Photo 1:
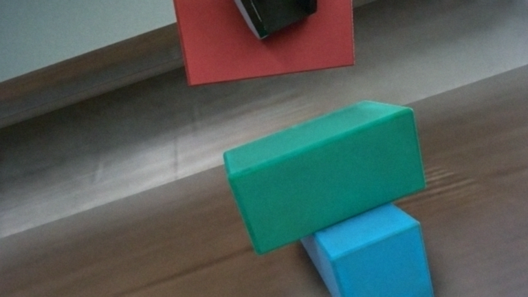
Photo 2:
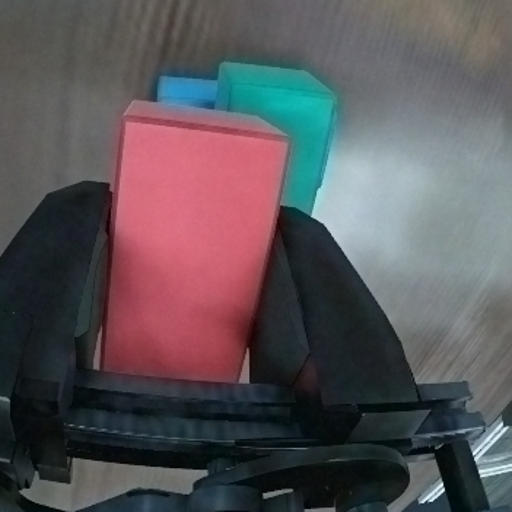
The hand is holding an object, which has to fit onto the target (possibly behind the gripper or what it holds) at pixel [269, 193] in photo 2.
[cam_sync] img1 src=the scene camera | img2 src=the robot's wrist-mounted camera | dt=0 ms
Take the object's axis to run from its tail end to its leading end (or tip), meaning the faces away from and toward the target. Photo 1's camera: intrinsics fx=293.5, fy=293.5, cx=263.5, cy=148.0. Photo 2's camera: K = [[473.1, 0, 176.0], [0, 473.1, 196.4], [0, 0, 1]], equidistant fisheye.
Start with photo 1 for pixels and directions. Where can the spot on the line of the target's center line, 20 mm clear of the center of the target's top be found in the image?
[291, 74]
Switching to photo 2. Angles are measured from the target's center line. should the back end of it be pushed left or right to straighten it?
left
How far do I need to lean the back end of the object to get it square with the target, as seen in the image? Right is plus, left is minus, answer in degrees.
-3°
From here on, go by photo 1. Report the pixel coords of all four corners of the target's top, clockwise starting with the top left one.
[221, 152], [365, 98], [416, 106], [225, 178]
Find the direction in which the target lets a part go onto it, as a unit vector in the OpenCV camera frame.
[0.31, 0.91, 0.29]
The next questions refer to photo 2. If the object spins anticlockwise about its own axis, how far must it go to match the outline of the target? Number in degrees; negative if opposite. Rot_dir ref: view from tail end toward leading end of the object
3
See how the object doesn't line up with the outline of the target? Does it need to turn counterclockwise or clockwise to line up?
counterclockwise
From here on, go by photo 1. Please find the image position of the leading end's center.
[268, 75]
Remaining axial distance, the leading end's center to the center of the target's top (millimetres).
20.2 mm
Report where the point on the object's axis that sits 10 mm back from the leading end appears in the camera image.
[265, 50]
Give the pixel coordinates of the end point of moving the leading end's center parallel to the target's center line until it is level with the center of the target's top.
[282, 122]
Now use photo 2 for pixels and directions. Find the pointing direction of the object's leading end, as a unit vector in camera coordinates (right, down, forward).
[-0.03, -0.29, 0.96]
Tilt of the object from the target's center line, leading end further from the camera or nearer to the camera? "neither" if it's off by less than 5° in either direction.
further
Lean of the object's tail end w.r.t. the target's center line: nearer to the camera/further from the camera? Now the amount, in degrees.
nearer, 11°
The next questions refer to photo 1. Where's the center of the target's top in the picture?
[307, 131]
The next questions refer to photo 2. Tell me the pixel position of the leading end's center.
[178, 234]
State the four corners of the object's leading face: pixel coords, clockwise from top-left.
[131, 98], [260, 116], [216, 345], [107, 334]
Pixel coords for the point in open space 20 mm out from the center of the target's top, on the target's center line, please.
[284, 231]
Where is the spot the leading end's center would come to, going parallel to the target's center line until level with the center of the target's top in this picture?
[176, 195]
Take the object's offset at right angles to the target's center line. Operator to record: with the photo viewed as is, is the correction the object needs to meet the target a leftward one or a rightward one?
Rightward
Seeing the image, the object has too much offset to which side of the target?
The left
